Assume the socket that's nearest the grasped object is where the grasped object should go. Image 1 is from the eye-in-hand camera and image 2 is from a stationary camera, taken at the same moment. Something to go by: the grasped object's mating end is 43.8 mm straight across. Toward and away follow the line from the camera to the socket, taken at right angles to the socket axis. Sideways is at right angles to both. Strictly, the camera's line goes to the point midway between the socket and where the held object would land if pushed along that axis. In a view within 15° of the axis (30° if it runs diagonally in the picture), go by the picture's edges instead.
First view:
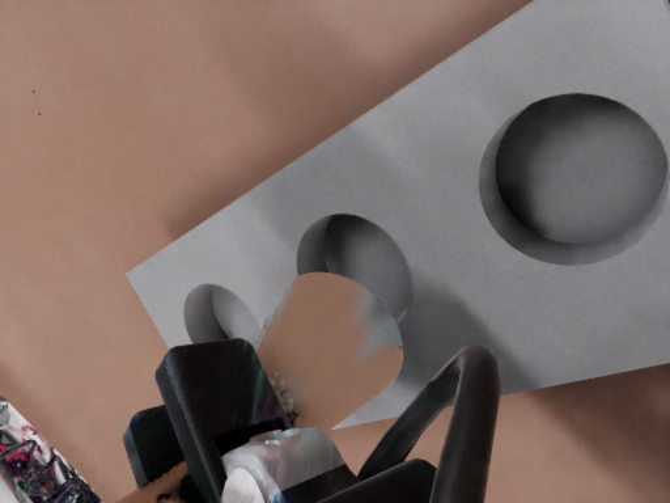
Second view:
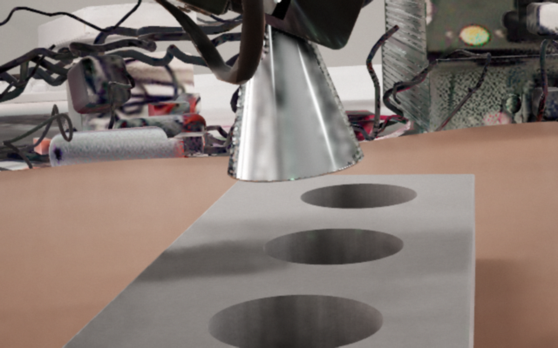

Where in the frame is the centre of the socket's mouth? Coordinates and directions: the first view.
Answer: (350, 276)
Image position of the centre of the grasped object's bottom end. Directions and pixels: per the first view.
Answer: (334, 336)
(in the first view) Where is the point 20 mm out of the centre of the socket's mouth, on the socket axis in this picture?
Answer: (321, 300)
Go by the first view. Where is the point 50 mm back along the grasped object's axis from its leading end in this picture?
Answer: (240, 454)
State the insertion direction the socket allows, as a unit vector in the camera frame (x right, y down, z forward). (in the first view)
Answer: [0.50, -0.34, 0.80]
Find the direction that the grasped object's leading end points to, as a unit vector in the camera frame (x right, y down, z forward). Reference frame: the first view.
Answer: [0.42, -0.39, 0.82]
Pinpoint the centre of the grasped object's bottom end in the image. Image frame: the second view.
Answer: (295, 164)
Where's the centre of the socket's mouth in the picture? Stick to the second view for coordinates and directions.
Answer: (333, 245)
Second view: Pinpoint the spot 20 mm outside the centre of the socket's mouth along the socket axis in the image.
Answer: (331, 185)
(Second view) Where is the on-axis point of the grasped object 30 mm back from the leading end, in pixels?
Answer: (283, 72)
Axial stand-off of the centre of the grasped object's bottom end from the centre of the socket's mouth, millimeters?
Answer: 28 mm
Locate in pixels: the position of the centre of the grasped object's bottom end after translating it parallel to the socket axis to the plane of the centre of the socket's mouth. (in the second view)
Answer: (299, 248)
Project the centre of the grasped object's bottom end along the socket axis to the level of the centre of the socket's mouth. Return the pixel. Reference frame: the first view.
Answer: (374, 299)
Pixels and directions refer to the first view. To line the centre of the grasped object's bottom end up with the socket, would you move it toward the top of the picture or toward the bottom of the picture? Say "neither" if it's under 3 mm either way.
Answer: up
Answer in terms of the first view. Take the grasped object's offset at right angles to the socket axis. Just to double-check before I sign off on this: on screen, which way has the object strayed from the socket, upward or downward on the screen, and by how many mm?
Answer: Downward, 11 mm
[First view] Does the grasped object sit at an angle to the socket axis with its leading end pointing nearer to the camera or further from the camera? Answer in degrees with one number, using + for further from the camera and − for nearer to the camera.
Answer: 1
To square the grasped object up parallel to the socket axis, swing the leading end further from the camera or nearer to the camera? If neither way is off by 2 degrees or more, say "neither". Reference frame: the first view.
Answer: neither
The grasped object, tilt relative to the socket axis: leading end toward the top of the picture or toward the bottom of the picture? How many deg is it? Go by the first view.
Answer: up, 5 degrees
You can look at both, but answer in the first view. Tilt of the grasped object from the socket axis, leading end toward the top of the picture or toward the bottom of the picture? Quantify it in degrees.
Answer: up, 5 degrees
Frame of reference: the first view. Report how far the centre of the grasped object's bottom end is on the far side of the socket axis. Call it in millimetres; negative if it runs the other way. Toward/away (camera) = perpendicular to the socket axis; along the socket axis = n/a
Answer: -1
